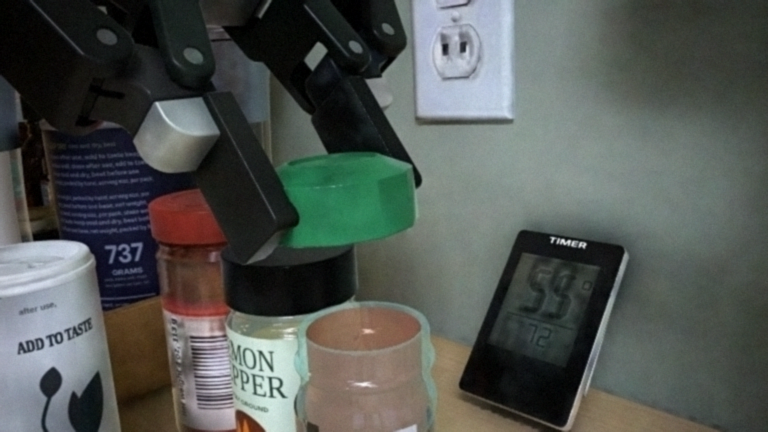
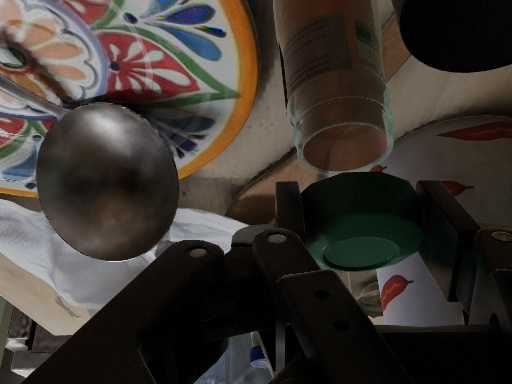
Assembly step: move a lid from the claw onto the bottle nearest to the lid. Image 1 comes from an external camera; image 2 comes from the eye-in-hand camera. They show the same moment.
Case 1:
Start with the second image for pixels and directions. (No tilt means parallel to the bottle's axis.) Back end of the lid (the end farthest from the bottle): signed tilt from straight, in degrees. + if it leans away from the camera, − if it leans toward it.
-3.3°
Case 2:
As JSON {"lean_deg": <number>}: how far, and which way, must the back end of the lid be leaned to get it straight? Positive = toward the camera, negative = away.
{"lean_deg": -3.3}
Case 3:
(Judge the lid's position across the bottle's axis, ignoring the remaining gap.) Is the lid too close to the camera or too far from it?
Too close
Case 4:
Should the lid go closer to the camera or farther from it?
Farther
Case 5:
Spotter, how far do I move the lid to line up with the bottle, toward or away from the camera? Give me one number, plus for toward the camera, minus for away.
-6.0 mm
